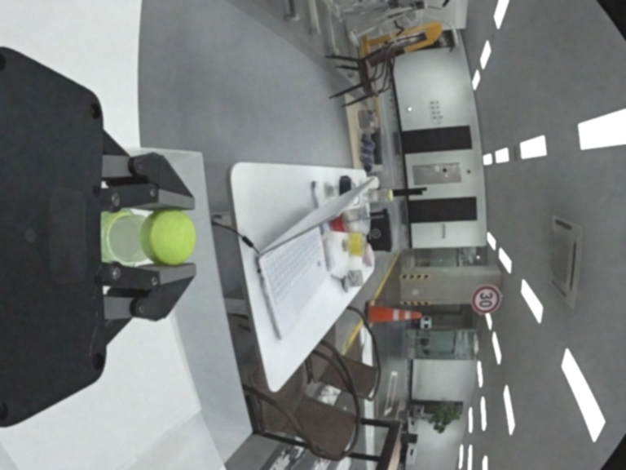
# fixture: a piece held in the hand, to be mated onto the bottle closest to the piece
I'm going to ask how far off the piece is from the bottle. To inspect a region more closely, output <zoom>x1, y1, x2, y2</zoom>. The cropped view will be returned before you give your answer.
<zoom>80, 180, 200, 300</zoom>
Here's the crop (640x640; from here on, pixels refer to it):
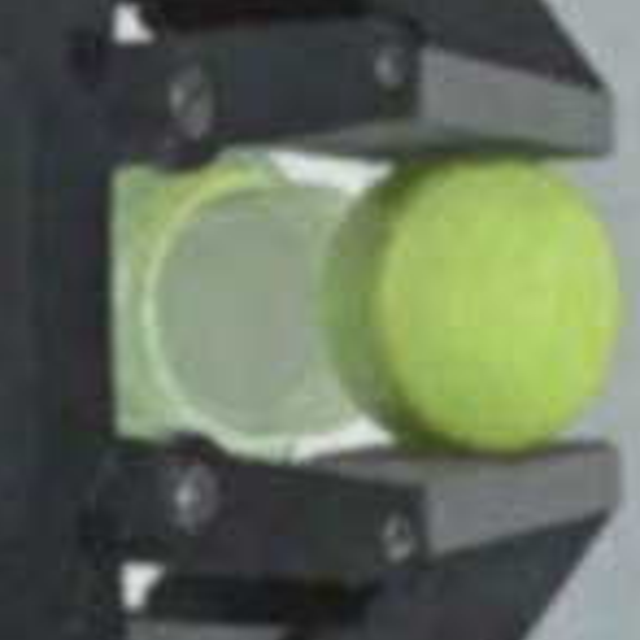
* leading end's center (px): [446, 303]
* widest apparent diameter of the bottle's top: 252 px
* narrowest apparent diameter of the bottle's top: 202 px
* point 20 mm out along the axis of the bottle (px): [426, 301]
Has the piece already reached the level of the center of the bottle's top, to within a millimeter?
no
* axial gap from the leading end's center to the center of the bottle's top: 8 mm
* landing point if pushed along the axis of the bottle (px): [401, 306]
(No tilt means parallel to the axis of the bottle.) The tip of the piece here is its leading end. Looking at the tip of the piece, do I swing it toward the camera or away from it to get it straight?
Toward
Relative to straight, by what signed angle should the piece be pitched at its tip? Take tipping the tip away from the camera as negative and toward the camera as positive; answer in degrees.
+9°
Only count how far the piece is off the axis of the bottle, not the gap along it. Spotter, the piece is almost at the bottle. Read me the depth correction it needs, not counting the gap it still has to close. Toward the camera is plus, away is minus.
+12 mm
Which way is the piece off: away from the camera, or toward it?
away
